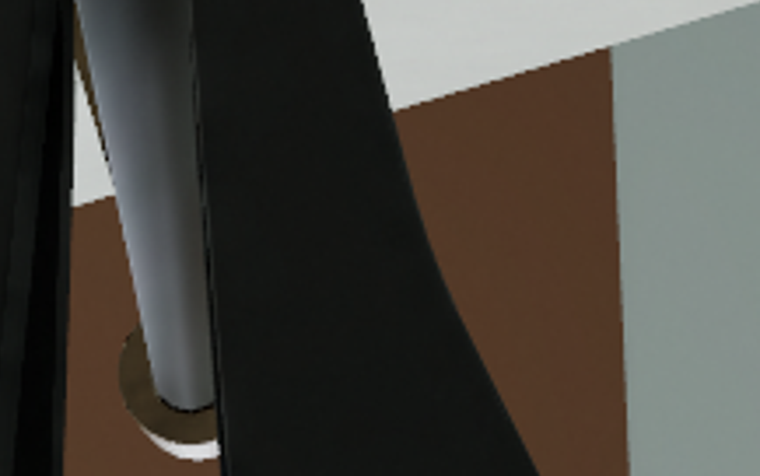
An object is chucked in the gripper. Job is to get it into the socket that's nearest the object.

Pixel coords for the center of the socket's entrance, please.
(190, 372)

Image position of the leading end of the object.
(190, 373)

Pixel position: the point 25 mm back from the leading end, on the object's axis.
(186, 338)

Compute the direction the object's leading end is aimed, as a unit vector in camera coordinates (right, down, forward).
[0.00, 0.25, 0.97]

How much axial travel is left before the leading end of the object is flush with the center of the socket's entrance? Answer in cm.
Unclear when looking along the axis: roughly 0.00 to 2.50 cm. A look from the side would help.

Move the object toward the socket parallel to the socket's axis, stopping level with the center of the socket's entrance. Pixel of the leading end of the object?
(190, 376)

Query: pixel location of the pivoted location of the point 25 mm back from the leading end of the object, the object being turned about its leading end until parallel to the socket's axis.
(186, 359)

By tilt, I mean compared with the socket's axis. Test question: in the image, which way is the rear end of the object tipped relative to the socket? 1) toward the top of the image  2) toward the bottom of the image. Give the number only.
1

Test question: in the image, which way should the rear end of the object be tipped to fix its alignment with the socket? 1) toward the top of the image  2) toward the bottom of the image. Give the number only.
2

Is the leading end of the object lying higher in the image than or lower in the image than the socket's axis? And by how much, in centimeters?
0.05 cm lower
